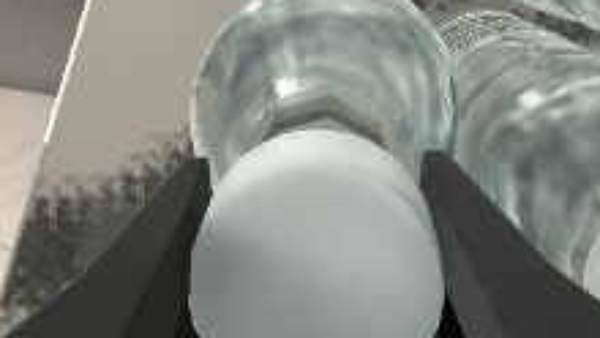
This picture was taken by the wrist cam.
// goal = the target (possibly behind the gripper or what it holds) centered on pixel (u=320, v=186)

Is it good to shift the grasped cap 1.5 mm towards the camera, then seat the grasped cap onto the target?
Yes. It's already straight, so go ahead.
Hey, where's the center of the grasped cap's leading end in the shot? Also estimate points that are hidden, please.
(318,242)
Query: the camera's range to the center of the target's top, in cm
13.3 cm
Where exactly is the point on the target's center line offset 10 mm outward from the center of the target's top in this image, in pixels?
(318,207)
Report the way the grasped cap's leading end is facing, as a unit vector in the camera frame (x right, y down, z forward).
[0.01, -0.04, 1.00]
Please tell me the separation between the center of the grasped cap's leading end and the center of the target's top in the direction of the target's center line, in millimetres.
19.3 mm
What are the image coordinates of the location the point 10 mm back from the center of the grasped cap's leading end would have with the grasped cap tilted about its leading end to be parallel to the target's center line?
(316,272)
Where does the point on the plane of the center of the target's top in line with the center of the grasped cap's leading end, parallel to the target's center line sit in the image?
(321,196)
